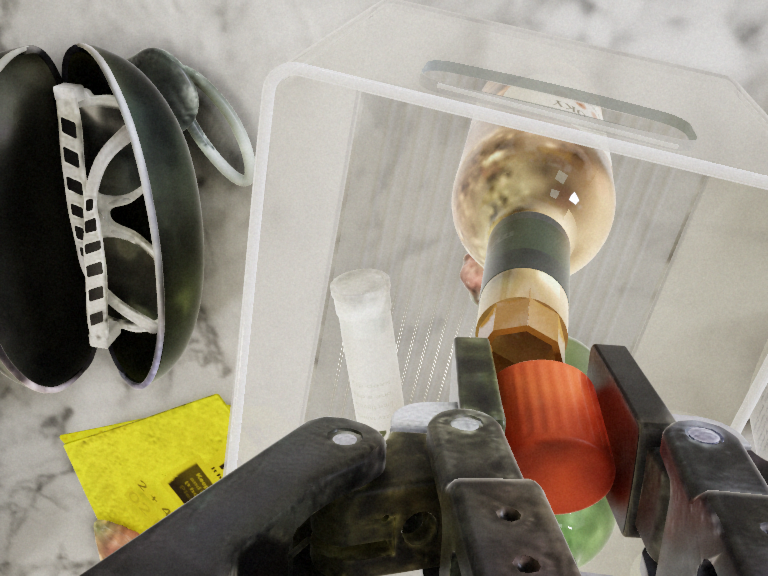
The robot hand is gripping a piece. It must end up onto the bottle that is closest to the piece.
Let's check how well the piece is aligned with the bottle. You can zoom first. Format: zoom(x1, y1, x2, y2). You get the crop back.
zoom(400, 250, 670, 520)
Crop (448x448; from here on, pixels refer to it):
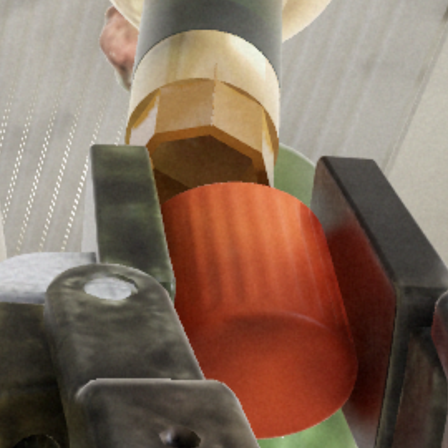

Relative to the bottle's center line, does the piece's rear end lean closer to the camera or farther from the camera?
Farther

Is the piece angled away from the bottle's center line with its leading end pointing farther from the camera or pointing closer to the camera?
Closer

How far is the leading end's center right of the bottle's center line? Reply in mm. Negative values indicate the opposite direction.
4

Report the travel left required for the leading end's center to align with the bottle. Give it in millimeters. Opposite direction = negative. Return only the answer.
4

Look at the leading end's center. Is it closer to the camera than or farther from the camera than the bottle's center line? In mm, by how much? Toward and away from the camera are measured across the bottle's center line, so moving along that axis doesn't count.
2 mm farther

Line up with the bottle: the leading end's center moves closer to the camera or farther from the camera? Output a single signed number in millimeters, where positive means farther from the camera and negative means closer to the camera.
-2

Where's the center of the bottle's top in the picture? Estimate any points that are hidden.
(197, 187)

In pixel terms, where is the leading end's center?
(229, 248)

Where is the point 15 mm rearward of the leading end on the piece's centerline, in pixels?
(246, 346)

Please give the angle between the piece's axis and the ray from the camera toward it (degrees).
47

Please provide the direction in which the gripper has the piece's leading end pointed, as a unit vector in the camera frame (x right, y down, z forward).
[0.02, -0.62, 0.78]

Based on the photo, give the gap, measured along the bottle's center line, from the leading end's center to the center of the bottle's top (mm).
9

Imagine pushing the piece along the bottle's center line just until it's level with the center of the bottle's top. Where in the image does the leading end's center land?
(231, 205)

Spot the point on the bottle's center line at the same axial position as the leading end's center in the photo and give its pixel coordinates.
(194, 230)
